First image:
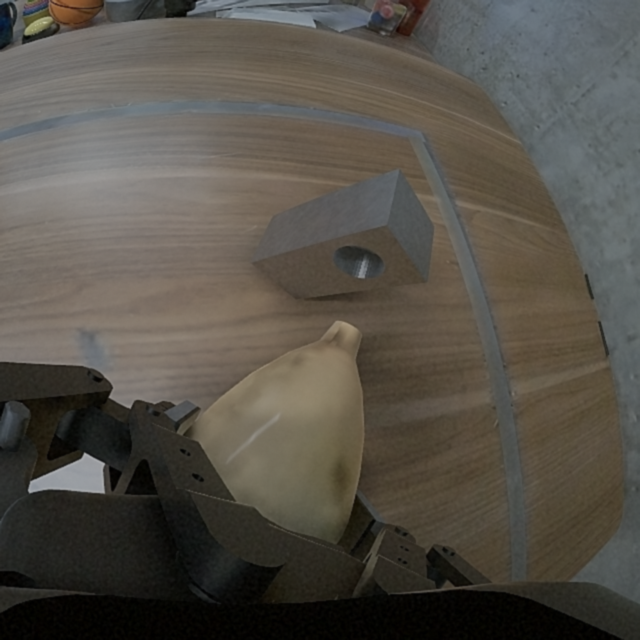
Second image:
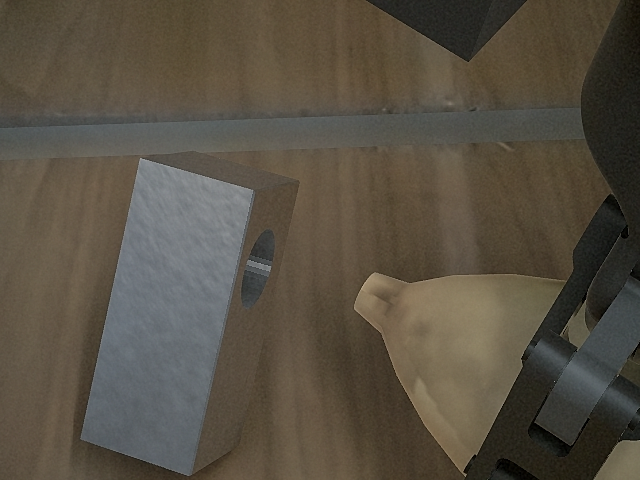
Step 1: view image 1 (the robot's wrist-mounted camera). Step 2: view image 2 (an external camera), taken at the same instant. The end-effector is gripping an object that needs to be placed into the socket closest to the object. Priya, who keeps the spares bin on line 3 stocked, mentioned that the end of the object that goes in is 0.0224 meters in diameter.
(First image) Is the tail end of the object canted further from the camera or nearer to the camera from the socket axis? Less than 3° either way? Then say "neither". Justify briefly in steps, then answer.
If it were straight, the object would be seen about 67° from end-on
It's seen about 72° from end-on
Its tail end leans 72 - 67 = 5° further from the camera, so its leading end points nearer to the camera
=> further
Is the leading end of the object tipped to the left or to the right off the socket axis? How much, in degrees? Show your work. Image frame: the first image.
Leading end at (349, 327)
50 mm back along its center line: (288, 439)
If it were straight, that would be at (313, 450)
The difference has a component of 28.0 px to the left
At about 2.75 px/mm, that's 28.0 / 2.75 = 10.2 mm
Its tail end leans asin(10.2 / 50) = 12° that way, so its leading end points to the right
=> 12° right
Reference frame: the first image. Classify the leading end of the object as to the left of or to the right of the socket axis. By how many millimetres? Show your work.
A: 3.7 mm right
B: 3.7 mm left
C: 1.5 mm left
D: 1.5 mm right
Leading end at (349, 327), socket at (358, 263)
Gap along the axis ≈ 30.2 mm
Pushed straight in, it lands at (366, 266)
Its miss has a component of 8.3 px to the right
Scale that way ≈ 2.27 px/mm
Offset = 8.3 / 2.27 = 3.7 mm
=> A
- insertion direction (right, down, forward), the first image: [0.28, -0.88, 0.39]
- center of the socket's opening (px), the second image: (258, 268)
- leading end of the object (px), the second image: (362, 289)
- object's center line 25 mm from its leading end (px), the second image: (439, 333)
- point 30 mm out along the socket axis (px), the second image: (357, 298)
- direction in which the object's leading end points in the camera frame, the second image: [-0.83, -0.47, 0.29]
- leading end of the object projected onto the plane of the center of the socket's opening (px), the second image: (263, 260)
